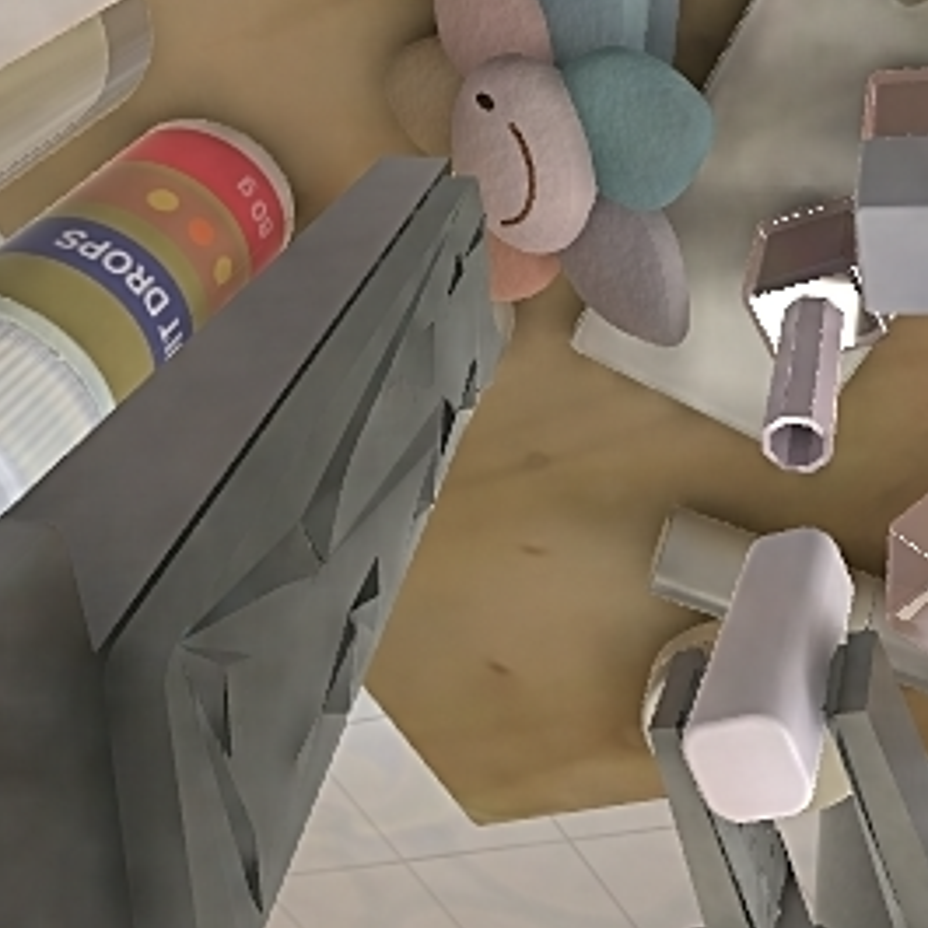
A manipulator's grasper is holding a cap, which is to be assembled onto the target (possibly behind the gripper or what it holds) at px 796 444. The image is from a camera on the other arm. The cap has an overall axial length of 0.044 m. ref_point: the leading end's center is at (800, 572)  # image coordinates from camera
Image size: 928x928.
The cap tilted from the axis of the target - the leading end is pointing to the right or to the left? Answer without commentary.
right

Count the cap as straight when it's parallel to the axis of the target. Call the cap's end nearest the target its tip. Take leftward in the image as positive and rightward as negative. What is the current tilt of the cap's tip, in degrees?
-6°

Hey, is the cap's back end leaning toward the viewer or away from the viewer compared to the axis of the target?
toward

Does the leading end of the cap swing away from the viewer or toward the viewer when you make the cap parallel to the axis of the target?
toward

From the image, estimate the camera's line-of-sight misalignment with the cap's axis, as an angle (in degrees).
36

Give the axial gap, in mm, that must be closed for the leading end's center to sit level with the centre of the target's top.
31.2 mm

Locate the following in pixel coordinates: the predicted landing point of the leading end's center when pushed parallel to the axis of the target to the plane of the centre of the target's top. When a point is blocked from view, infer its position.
(815, 442)

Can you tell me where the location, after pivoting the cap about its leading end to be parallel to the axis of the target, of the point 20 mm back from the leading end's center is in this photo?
(787, 677)
